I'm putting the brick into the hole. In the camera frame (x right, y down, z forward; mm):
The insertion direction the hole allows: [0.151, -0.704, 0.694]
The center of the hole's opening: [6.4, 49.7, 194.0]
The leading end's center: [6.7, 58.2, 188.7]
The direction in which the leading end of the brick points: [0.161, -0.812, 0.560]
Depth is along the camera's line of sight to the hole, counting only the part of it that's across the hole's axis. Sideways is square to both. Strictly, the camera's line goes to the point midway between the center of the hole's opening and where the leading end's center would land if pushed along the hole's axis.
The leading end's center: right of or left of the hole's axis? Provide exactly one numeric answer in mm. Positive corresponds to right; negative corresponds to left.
1.8
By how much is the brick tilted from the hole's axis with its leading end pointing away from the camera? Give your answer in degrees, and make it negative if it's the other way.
-10
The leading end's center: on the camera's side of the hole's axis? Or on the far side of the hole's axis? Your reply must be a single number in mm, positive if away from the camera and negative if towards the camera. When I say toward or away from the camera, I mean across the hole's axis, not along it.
2.1
